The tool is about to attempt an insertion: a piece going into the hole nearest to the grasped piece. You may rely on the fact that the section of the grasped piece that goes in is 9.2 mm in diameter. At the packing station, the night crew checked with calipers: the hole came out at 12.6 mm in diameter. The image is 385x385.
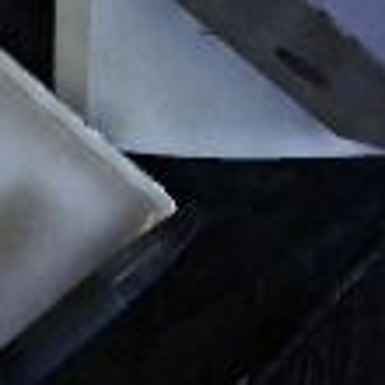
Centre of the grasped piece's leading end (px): (201, 210)
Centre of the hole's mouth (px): (303, 69)
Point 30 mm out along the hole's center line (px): (205, 200)
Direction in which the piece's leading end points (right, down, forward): [0.76, -0.65, 0.00]
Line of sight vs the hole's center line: 77°
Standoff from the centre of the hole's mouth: 32.0 mm
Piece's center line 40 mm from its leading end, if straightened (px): (72, 382)
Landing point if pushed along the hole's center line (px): (303, 72)
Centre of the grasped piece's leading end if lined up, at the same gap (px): (199, 209)
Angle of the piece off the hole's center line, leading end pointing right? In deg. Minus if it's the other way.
13
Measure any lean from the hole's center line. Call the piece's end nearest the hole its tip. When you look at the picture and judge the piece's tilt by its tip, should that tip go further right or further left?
The tip should go further left.
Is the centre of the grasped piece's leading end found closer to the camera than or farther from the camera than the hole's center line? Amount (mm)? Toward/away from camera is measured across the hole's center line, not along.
Can't tell exactly from this view: probably between 2.0 mm closer and 10.0 mm farther. A closer look or another angle would help.
